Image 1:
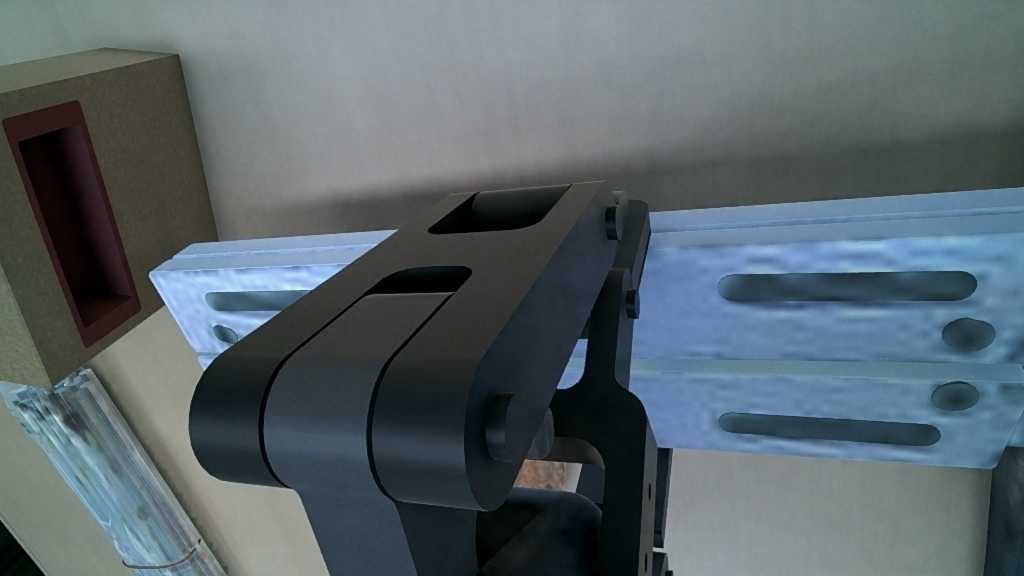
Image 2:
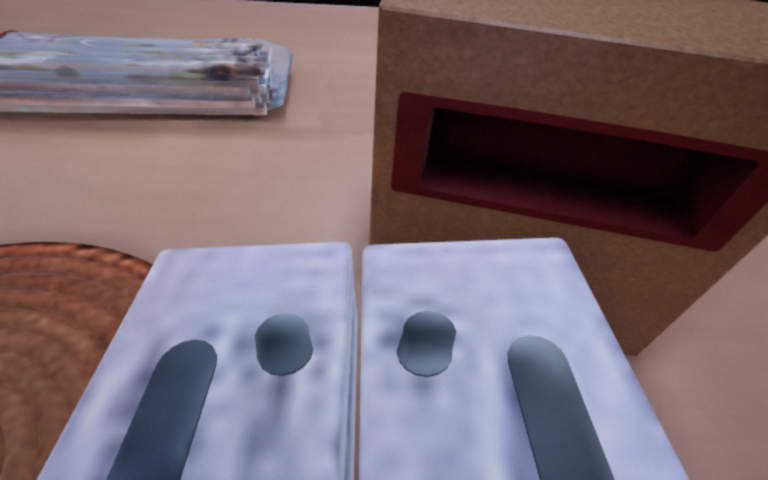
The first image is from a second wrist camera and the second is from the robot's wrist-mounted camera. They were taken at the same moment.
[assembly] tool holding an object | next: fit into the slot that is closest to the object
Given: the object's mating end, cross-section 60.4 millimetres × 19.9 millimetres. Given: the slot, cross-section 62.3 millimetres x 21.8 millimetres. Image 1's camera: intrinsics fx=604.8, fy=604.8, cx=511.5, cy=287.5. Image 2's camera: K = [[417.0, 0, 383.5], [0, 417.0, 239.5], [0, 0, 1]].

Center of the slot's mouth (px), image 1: (81, 229)
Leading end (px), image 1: (212, 334)
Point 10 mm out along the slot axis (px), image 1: (109, 233)
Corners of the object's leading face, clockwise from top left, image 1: (145, 273), (191, 242), (266, 383), (232, 420)
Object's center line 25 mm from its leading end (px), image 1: (270, 334)
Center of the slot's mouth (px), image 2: (568, 176)
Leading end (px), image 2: (367, 282)
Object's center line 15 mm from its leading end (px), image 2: (367, 363)
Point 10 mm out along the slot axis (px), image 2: (571, 207)
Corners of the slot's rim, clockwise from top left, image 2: (430, 105), (763, 160), (692, 239), (418, 187)
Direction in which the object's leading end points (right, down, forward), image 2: [-0.03, -0.67, 0.74]
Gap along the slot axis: 37.1 mm
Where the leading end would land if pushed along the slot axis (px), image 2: (408, 153)
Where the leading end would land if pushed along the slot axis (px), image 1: (115, 318)
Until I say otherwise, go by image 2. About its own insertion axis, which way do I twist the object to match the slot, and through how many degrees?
Clockwise, through 4 degrees.
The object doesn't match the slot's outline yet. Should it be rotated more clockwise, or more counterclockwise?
It should be rotated more clockwise.
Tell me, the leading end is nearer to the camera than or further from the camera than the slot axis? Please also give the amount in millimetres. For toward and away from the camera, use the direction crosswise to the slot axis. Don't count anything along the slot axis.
Nearer, 3.7 mm
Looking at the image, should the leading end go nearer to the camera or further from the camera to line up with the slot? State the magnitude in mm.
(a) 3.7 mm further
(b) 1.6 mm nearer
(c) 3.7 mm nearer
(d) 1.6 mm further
a
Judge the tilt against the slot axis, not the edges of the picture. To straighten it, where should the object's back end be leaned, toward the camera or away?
It should be leaned away from the camera.
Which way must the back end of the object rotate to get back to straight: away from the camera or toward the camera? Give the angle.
Away from the camera, 4°
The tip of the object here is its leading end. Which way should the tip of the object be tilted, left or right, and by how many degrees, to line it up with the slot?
Right, 15 degrees
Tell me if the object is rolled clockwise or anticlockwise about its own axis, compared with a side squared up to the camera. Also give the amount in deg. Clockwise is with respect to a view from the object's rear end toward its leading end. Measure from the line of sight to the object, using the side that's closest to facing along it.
Anticlockwise, 2°
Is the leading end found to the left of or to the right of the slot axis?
Left
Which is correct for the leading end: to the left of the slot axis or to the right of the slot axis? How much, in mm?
Left, 34.4 mm
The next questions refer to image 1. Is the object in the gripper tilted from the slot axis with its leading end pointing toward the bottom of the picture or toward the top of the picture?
Down
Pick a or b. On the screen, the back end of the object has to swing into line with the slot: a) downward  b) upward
a
